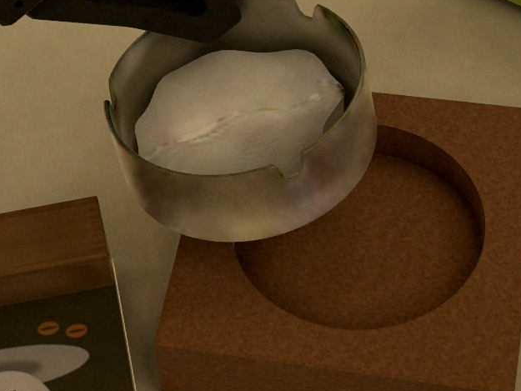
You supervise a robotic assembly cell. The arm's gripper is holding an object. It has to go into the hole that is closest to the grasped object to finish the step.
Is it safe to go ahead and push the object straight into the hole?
Not yet. Swing the object's back end 7° right and 7° towards the camera, pivoting on its lower end. Move the object 33.2 mm right and 10.9 mm towards the camera. Then push it straight in.
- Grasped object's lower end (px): [250, 148]
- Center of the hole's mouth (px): [356, 222]
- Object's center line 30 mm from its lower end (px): [232, 80]
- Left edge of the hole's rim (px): [230, 227]
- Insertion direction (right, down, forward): [0.11, 0.59, 0.80]
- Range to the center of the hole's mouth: 57.9 cm
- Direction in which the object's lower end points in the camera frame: [0.23, 0.67, 0.71]
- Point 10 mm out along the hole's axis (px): [356, 204]
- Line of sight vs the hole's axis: 35°
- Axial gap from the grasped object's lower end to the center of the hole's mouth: 28.0 mm
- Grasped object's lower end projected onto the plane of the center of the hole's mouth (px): [254, 199]
